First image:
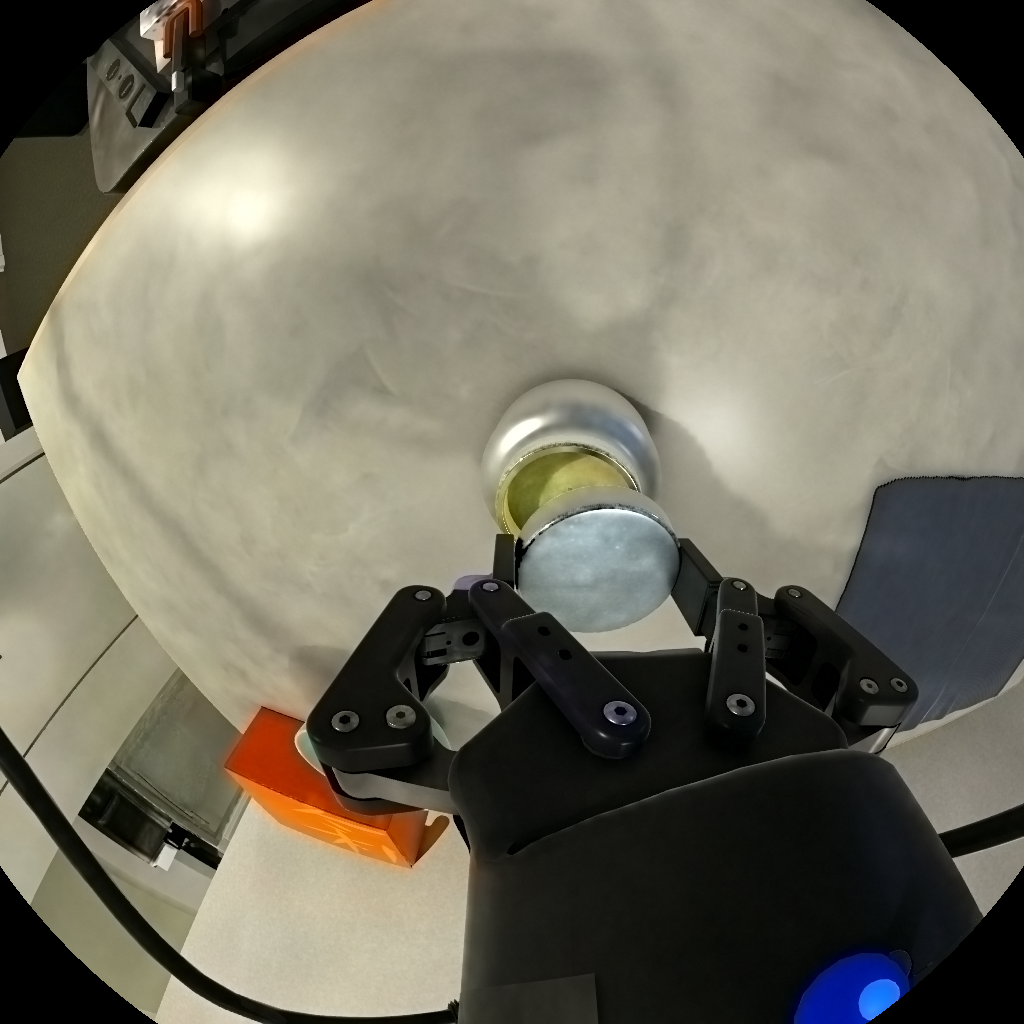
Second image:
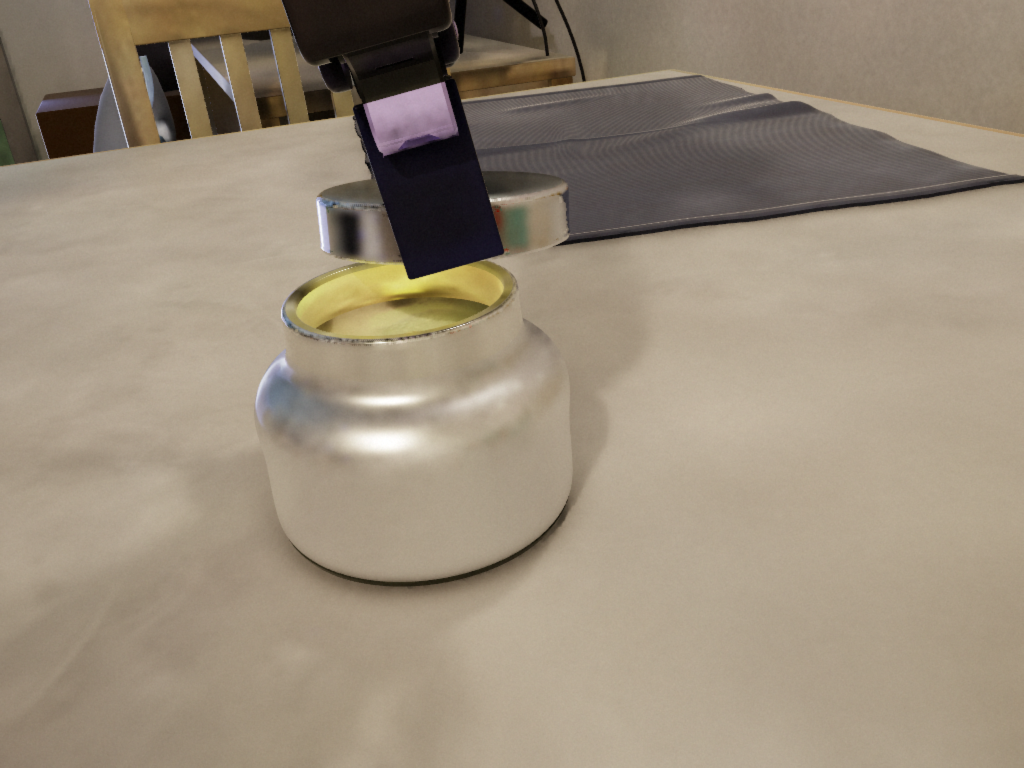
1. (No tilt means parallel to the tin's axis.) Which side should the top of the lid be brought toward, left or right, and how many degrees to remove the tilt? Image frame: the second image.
Left, 2°

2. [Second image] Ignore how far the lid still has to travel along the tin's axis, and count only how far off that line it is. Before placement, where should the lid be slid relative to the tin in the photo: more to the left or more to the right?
It should be slid more to the left.

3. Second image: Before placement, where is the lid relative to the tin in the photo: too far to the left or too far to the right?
It's too far to the right.

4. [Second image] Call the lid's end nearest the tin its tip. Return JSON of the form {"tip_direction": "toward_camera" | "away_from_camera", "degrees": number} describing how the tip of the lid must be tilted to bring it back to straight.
{"tip_direction": "away_from_camera", "degrees": 7}

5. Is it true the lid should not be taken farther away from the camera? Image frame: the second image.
Yes
